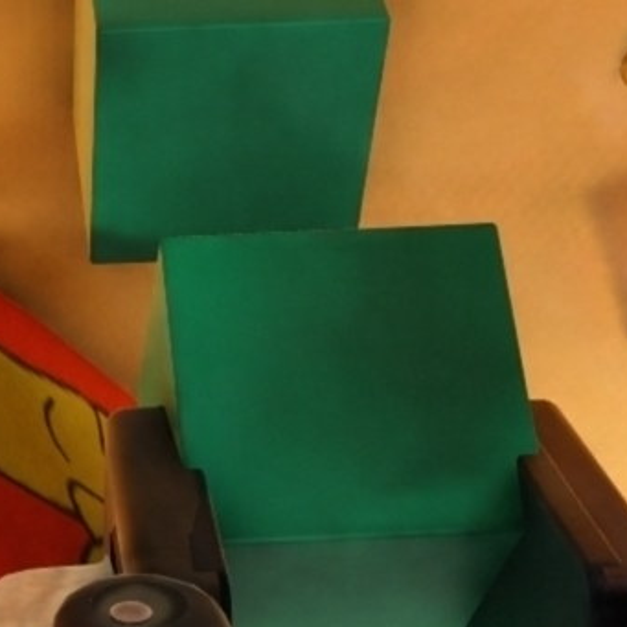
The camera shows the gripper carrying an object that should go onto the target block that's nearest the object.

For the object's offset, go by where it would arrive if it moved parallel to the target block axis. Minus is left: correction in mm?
-3 mm
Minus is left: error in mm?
3 mm
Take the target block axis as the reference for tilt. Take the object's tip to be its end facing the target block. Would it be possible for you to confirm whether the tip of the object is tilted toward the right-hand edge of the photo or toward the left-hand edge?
It is tilted toward the right-hand edge.
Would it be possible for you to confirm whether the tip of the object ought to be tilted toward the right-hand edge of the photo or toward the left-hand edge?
It ought to be tilted toward the left-hand edge.
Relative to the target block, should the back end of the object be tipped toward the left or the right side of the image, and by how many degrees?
Toward the right side, 5 degrees
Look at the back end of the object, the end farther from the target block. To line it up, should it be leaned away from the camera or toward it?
Toward it
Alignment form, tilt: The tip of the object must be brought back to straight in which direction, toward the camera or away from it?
The tip must be brought back 20° away from the camera.
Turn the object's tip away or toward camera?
away
